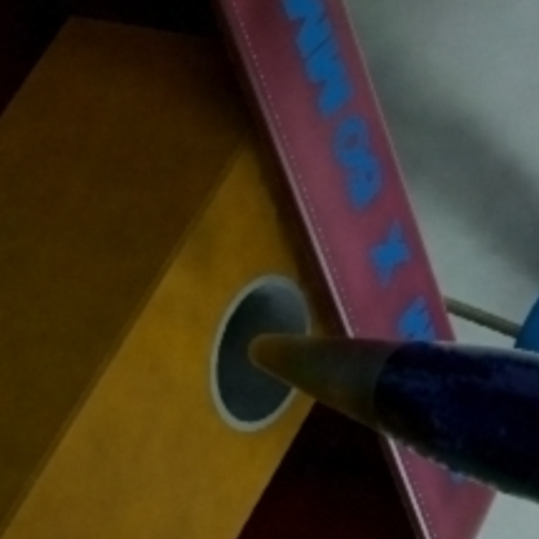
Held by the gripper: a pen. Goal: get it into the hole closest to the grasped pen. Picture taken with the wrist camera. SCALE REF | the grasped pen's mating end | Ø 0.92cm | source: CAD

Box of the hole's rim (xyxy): [216, 283, 305, 421]
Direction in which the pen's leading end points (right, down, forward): [-0.73, -0.21, 0.65]
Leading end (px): [256, 349]
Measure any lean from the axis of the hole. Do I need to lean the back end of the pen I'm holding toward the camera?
No.
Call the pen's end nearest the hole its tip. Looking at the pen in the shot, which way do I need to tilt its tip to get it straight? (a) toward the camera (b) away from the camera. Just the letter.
a
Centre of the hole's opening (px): [262, 353]
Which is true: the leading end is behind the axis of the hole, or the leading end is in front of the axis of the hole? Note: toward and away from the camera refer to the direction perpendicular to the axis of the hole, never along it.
In front
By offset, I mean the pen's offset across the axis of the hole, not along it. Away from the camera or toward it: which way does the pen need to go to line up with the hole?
away
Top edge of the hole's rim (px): [281, 284]
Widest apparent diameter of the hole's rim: 142 px
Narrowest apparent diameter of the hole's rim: 84 px
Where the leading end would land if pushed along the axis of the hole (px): [207, 335]
